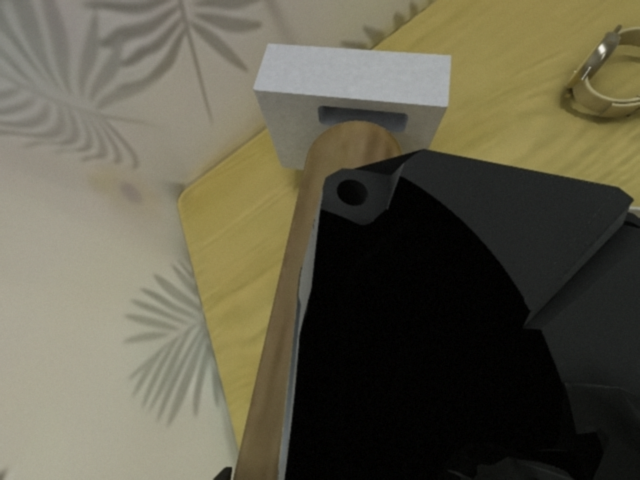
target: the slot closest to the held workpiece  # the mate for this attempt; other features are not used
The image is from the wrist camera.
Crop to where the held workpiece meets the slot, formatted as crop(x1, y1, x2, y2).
crop(280, 60, 460, 240)
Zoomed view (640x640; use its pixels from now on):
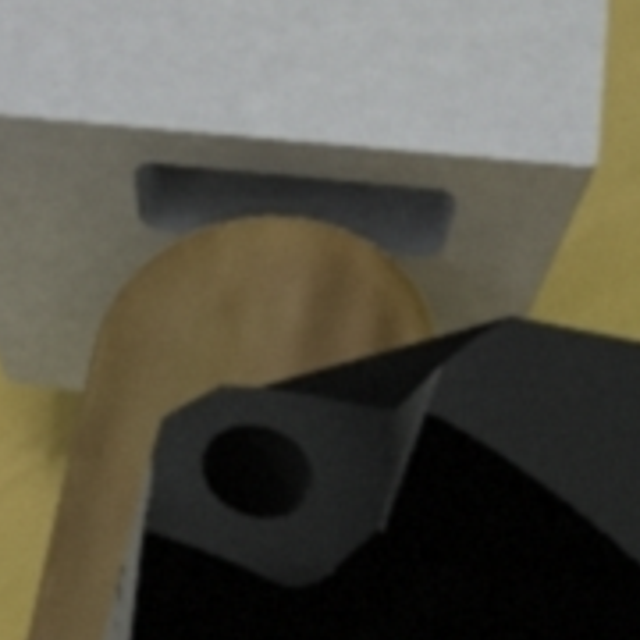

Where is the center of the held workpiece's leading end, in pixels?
[285, 240]

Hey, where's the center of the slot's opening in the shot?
[290, 211]

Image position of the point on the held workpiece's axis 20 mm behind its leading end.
[267, 350]

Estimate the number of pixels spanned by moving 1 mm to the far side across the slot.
4.5

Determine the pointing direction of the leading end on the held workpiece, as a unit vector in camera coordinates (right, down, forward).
[0.18, -0.94, 0.30]

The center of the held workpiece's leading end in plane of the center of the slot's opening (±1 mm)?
no

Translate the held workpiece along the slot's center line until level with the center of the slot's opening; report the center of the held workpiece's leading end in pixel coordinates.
[293, 193]

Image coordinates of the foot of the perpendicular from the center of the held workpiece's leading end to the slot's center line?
[282, 257]

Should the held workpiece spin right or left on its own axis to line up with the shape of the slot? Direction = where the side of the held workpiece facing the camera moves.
right

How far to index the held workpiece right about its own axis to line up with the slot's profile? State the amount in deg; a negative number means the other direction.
2.3

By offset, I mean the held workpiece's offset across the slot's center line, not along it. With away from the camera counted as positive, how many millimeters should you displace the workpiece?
3.9 mm

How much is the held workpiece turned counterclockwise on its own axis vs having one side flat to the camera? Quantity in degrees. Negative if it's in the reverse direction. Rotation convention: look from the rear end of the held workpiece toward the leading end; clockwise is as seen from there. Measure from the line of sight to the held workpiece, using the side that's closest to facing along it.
5.6
